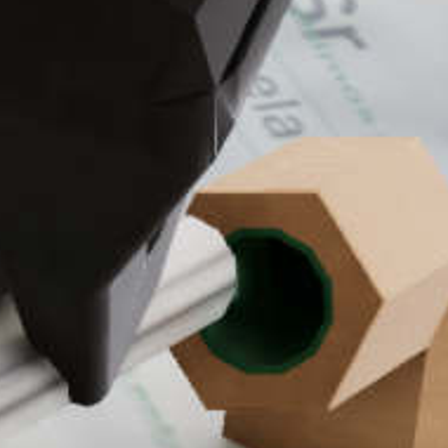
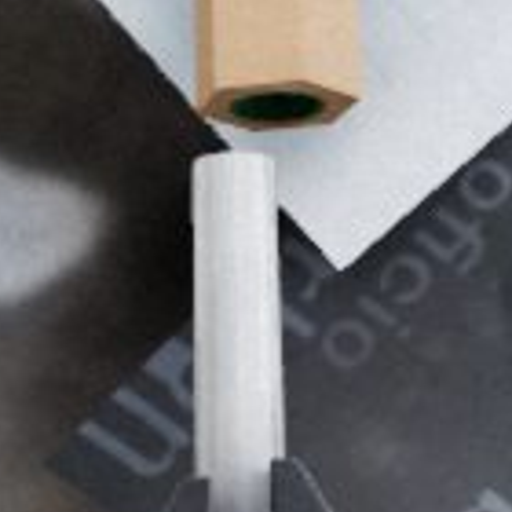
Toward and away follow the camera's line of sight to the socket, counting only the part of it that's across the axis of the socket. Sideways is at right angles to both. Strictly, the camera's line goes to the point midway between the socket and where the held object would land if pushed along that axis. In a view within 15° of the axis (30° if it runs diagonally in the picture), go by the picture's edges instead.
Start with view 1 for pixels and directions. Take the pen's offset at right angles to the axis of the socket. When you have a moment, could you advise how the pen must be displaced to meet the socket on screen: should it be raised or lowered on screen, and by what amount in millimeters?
Lowered, 5.4 mm

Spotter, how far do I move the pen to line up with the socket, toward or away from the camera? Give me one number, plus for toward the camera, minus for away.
+2.7 mm
